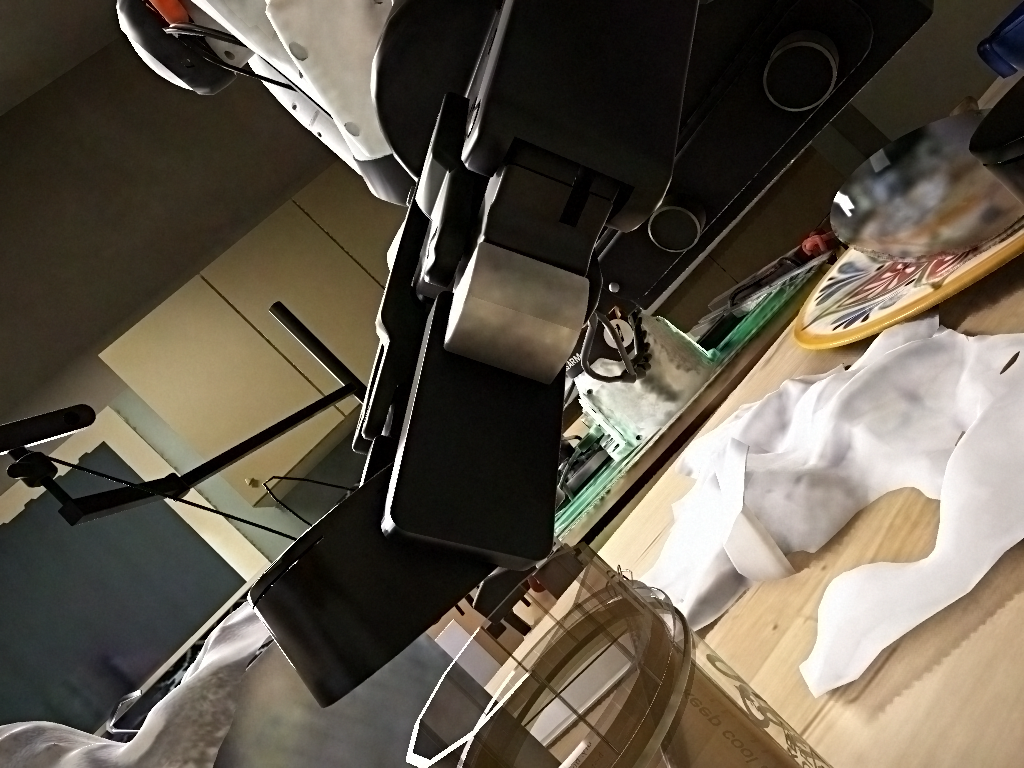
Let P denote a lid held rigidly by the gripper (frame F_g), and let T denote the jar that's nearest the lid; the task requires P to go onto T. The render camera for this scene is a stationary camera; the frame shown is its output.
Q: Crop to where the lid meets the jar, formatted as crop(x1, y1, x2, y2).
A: crop(230, 358, 640, 768)
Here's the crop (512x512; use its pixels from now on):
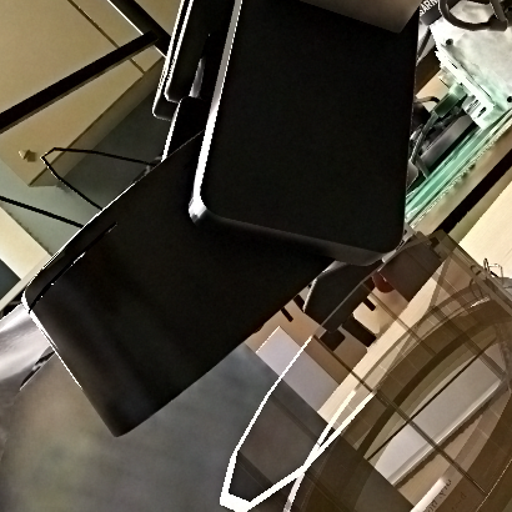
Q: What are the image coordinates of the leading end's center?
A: (276, 293)
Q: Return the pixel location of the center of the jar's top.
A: (338, 355)
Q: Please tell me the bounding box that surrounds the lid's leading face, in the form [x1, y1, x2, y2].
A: [115, 172, 419, 437]
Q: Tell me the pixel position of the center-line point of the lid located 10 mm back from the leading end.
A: (230, 234)
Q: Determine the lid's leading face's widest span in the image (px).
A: 402
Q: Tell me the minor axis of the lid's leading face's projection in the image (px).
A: 25
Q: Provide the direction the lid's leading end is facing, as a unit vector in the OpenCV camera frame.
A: [0.64, 0.76, -0.13]
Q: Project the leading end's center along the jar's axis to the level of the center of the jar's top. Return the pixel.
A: (338, 353)
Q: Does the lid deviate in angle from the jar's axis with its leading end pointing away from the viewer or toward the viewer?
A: Toward
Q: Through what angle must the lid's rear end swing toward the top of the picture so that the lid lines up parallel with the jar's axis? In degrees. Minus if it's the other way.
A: -8
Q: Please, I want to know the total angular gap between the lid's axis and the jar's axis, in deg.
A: 9
